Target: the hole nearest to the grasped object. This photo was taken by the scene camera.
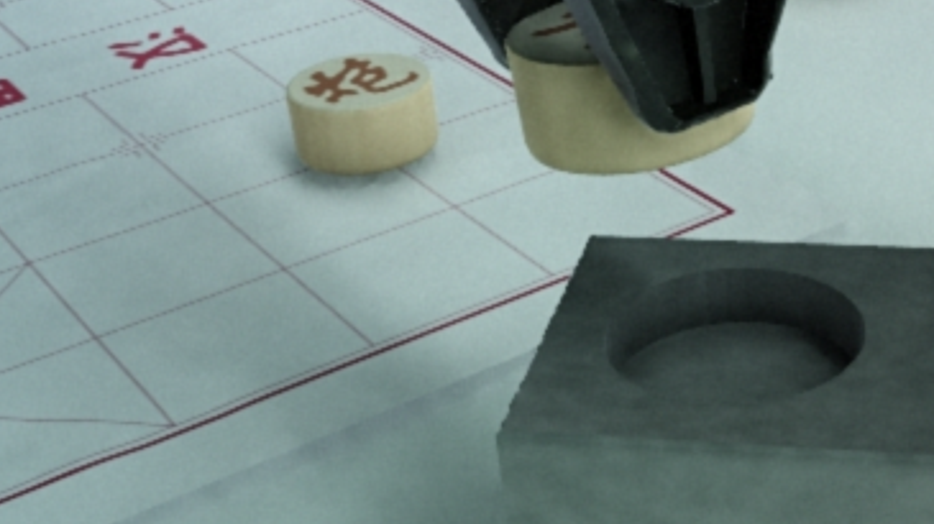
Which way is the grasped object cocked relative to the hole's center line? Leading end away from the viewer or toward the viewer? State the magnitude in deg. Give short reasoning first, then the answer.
If it were straight, the grasped object would be seen about 65° from end-on
It's seen about 68° from end-on
Its top leans 68 - 65 = 3° away from the viewer, so its leading end points toward the viewer
So: toward, 3°
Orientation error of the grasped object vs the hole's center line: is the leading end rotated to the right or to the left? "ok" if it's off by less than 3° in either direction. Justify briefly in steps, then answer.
Leading end at (641, 130)
10 mm back along its center line: (626, 41)
If it were straight, that would be at (634, 42)
The difference has a component of 8.1 px to the left
At about 9.67 px/mm, that's 8.1 / 9.67 = 0.8 mm
Its top leans asin(0.8 / 10) = 5° that way, so its leading end points to the right
So: right
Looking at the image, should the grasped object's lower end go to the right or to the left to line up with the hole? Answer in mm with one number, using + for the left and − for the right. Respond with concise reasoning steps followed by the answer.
Leading end at (641, 130), hole at (734, 332)
Gap along the axis ≈ 23.9 mm
Pushed straight in, it lands at (656, 322)
Its miss has a component of 76.4 px to the left
Scale that way ≈ 8.93 px/mm
Offset = 76.4 / 8.93 = 8.6 mm
So: -8.6
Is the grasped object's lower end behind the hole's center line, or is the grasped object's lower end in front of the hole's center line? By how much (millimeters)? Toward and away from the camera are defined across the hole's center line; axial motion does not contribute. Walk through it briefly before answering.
Leading end at (641, 130), hole at (734, 332)
Gap along the axis ≈ 23.9 mm
Pushed straight in, it lands at (656, 322)
Its miss has a component of 15.4 px away from the viewer
Scale that way ≈ 4.63 px/mm
Offset = 15.4 / 4.63 = 3.3 mm
So: behind, 3.3 mm
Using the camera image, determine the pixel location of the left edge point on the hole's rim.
(603, 341)
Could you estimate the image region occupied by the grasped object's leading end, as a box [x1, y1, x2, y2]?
[527, 85, 757, 180]
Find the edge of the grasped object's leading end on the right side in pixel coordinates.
(757, 113)
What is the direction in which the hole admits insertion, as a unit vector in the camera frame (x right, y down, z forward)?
[0.06, 0.85, 0.52]
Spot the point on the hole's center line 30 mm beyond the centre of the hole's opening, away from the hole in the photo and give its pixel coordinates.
(720, 84)
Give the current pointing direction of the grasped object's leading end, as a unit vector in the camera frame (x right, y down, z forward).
[0.15, 0.87, 0.48]
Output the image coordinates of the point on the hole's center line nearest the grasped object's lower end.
(723, 138)
